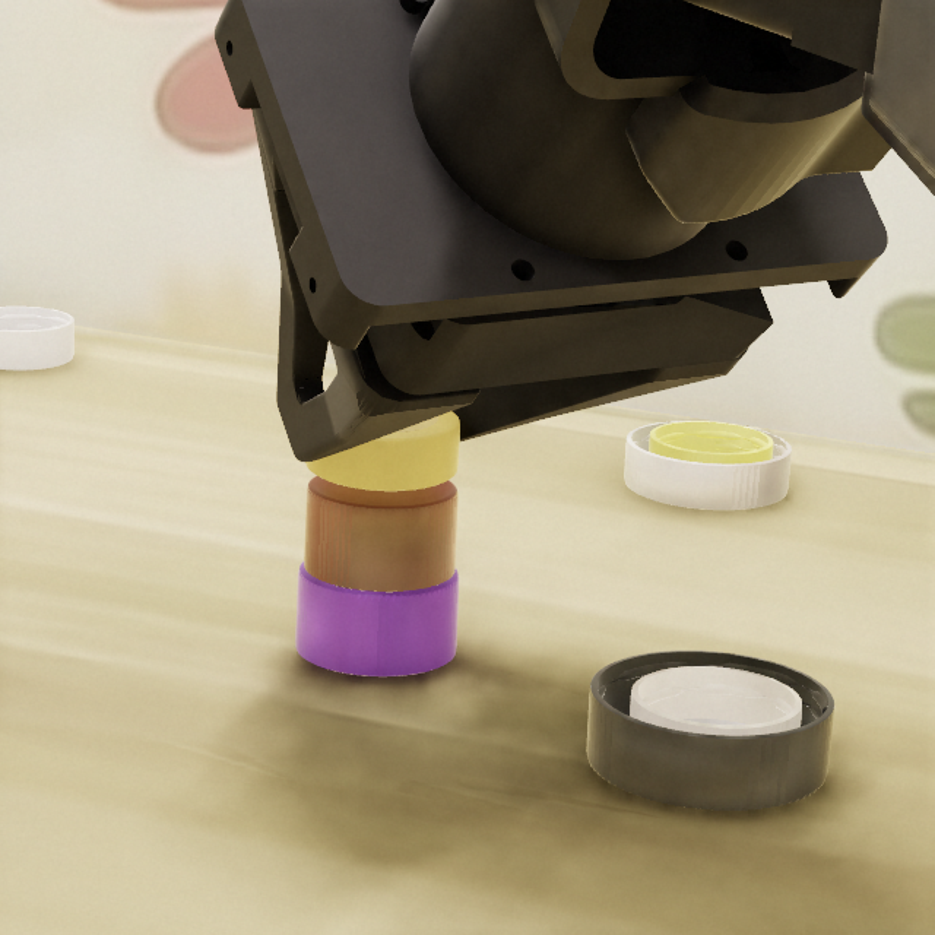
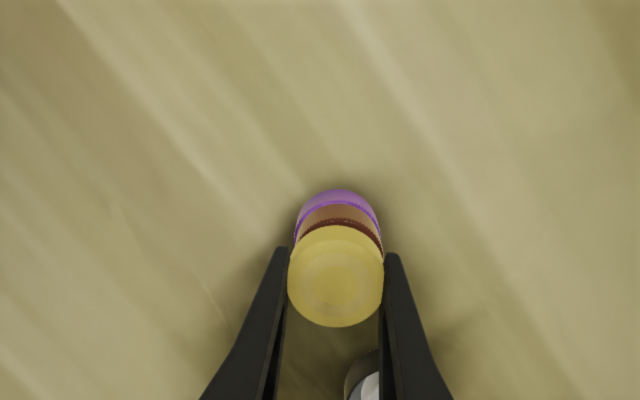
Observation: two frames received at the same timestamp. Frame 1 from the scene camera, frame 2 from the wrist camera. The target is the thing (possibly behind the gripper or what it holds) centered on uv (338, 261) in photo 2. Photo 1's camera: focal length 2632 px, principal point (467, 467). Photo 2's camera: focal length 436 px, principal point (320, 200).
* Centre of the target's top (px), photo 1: (382, 485)
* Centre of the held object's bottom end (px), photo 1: (381, 465)
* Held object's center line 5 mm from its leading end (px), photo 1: (382, 440)
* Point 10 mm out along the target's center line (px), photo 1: (384, 435)
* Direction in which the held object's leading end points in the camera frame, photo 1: [-0.06, 0.94, 0.34]
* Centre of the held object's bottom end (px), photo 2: (336, 268)
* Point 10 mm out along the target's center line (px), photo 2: (338, 275)
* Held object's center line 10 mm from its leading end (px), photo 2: (335, 285)
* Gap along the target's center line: 4.3 mm
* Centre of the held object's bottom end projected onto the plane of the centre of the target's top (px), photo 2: (336, 263)
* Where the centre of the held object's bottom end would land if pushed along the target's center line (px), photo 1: (380, 486)
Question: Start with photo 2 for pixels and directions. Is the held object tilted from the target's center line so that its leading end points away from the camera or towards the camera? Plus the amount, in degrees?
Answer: Towards, 3.3°
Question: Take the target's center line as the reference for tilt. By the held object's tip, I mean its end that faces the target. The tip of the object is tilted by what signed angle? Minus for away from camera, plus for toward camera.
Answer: +3.3°
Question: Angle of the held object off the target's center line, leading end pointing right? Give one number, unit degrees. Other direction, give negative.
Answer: 1.4
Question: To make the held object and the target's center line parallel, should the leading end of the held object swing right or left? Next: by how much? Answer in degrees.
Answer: Left, 1.4°
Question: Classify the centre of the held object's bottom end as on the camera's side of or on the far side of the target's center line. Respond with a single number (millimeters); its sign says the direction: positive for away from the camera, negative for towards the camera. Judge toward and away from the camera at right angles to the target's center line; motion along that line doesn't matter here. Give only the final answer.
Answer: 0.5
